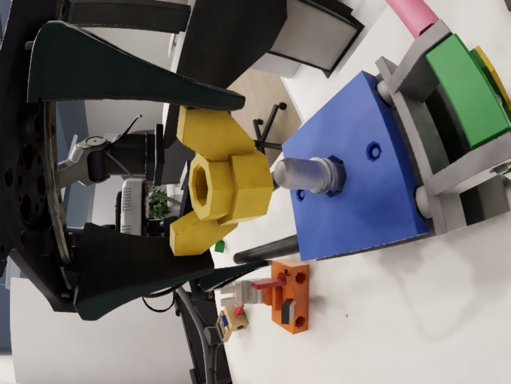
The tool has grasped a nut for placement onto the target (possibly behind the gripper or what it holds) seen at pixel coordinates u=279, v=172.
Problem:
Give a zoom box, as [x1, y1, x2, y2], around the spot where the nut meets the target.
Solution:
[130, 80, 310, 260]
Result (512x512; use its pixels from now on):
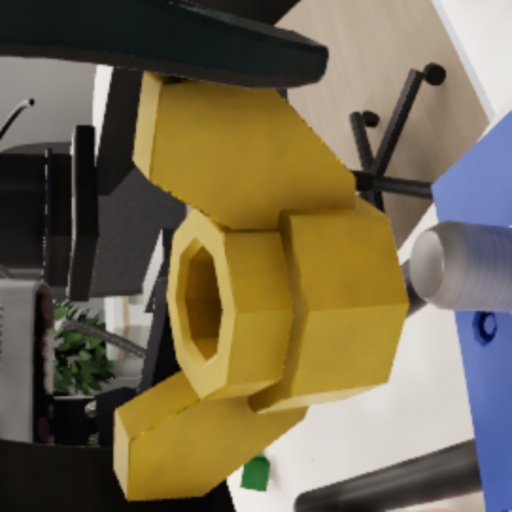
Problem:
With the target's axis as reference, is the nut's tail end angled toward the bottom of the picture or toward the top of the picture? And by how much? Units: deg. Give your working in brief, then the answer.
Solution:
Leading end at x=346, y=294
30 mm back along its center line: x=178, y=305
If it were straight, that would be at x=171, y=288
The difference has a component of 15.9 px toward the bottom of the picture
At about 6.55 px/mm, that's 15.9 / 6.55 = 2.4 mm
Its tail end leans asin(2.4 / 30) = 5° that way, so its leading end points toward the top of the picture
Answer: Down, 5 degrees
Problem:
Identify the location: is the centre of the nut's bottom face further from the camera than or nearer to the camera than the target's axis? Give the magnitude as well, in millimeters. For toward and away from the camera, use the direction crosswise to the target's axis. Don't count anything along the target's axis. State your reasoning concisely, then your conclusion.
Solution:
Leading end at x=346, y=294, target at x=425, y=263
Gap along the axis ≈ 14.0 mm
Pushed straight on, it lands at x=417, y=296
Its miss has a component of 6.3 px further from the camera
Scale that way ≈ 2.86 px/mm
Offset = 6.3 / 2.86 = 2.2 mm
Answer: Further, 2.2 mm
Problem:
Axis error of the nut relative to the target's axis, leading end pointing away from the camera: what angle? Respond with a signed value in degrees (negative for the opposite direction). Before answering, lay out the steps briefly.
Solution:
If it were straight, the nut would be seen about 65° from end-on
It's seen about 58° from end-on
Its tail end leans 65 - 58 = 7° nearer to the camera, so its leading end points further from the camera
Answer: 7
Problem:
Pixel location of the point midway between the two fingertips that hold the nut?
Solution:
x=262, y=305
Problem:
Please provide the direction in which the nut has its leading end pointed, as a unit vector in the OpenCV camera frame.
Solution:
[0.84, -0.07, 0.54]
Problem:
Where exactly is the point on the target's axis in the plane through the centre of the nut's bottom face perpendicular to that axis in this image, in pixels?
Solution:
x=353, y=259
